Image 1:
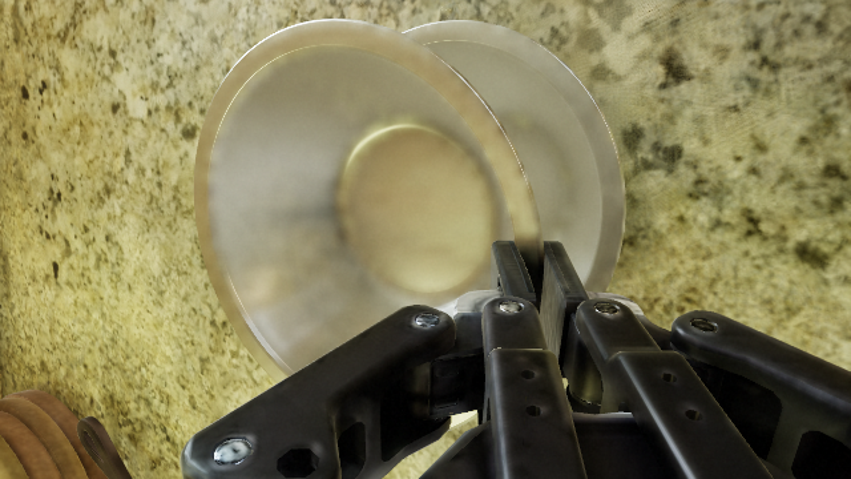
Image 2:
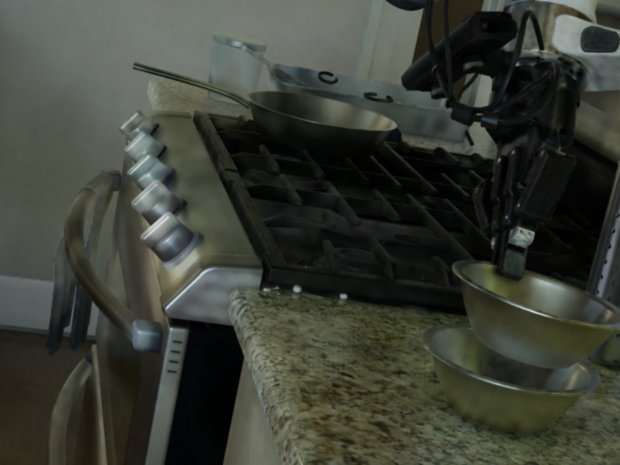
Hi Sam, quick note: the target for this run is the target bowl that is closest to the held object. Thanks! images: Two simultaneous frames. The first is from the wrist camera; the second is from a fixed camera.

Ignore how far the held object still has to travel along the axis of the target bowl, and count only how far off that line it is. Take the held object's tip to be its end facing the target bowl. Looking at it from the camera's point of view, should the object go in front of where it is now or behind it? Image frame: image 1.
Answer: front

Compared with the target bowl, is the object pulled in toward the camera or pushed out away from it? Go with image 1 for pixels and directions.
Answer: Pushed out

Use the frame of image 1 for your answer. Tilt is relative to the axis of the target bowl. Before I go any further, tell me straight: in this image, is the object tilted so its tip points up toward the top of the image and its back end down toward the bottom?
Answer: Yes

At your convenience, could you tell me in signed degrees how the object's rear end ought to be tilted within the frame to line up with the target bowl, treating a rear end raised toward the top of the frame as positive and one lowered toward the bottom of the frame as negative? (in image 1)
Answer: +5°

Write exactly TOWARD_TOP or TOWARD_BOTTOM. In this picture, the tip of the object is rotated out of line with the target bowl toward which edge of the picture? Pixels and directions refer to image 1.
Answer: TOWARD_TOP
